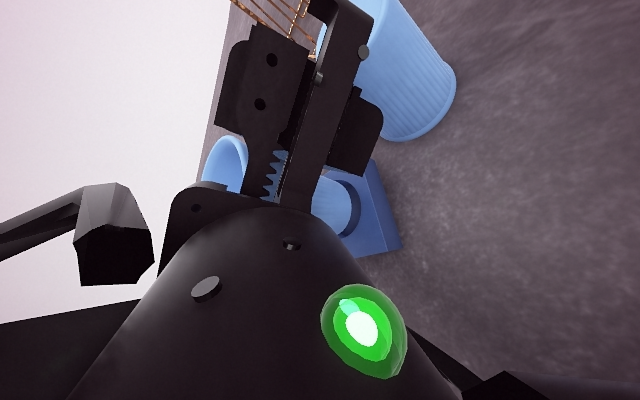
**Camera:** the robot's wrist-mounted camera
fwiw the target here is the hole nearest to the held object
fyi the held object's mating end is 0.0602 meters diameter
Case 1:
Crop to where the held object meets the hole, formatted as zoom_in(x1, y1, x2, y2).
zoom_in(290, 150, 400, 260)
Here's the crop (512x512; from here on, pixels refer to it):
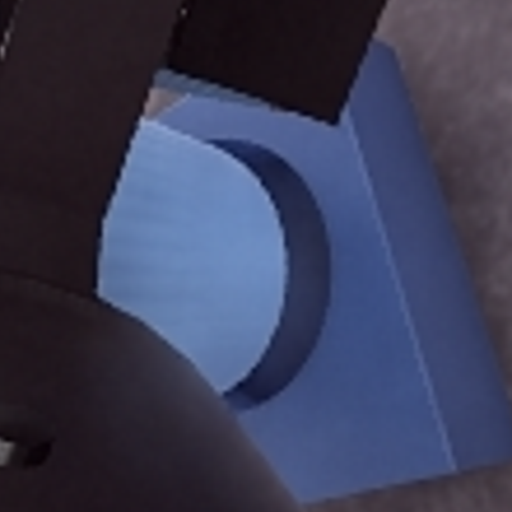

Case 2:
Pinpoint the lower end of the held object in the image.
(183, 273)

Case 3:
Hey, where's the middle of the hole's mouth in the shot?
(213, 275)

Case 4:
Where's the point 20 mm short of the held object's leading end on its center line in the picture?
(116, 268)

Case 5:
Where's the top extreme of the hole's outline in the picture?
(224, 138)

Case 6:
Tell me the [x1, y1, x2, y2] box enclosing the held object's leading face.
[96, 146, 289, 402]

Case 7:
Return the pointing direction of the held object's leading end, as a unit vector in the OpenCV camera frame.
[0.70, 0.08, 0.71]

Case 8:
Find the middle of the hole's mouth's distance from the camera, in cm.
20.7 cm

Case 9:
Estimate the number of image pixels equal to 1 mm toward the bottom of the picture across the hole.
4.4

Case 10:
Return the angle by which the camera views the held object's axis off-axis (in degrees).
42 degrees

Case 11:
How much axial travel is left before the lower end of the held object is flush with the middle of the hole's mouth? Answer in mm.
15.8 mm

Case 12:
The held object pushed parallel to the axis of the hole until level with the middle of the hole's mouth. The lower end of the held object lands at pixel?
(230, 276)

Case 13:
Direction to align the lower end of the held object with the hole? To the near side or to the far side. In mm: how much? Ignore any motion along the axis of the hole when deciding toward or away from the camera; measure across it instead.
Far side, 4.9 mm

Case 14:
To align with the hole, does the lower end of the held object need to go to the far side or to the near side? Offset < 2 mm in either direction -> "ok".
Far side

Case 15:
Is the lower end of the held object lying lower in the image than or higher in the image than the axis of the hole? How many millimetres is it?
Lower, 0.1 mm
